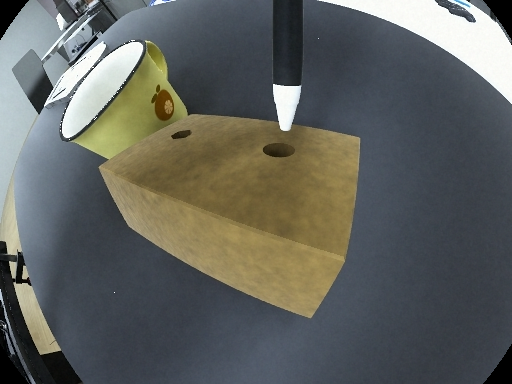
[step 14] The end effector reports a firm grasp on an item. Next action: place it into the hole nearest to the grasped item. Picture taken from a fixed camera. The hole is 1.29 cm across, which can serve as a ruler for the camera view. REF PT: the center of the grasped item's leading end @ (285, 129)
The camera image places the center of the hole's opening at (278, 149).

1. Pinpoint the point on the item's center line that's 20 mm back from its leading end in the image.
(287, 79)
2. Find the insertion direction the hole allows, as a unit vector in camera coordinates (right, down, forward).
[0.04, 0.79, 0.62]
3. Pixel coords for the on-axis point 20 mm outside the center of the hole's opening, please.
(279, 100)
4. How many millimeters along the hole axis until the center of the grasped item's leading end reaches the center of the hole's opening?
7.4 mm
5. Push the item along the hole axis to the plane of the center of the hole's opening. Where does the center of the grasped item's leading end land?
(284, 146)
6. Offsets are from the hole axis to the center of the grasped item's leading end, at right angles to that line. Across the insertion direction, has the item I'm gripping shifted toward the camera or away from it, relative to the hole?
It has shifted away from the camera.
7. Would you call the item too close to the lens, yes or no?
No
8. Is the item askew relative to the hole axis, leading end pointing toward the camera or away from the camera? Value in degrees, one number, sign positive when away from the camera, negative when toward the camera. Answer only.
1
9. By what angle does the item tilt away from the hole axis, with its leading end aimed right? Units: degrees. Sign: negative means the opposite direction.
-1
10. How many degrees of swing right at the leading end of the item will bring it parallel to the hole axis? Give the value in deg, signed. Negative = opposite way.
1
